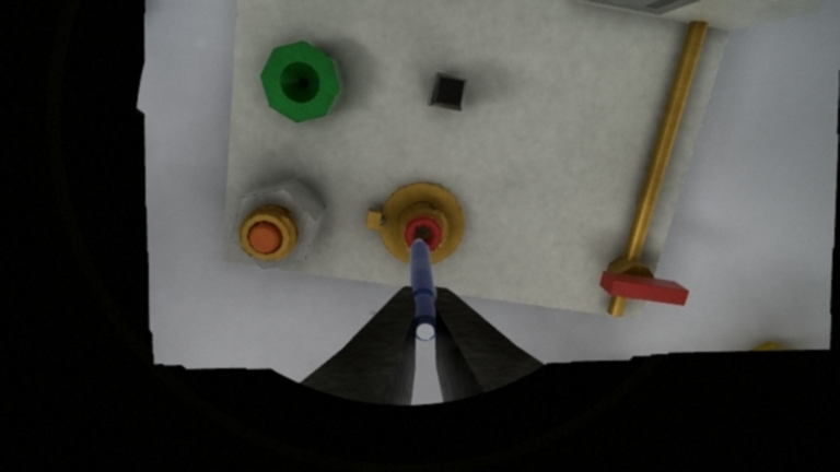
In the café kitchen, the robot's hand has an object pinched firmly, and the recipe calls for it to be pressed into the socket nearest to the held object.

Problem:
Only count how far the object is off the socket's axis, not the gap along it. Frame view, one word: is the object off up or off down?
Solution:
up
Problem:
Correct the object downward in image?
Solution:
Yes
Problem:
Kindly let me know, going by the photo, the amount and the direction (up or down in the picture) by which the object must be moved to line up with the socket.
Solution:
Down, 4.8 mm
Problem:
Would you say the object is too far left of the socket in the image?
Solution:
Yes
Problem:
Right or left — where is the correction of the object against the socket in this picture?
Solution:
Right
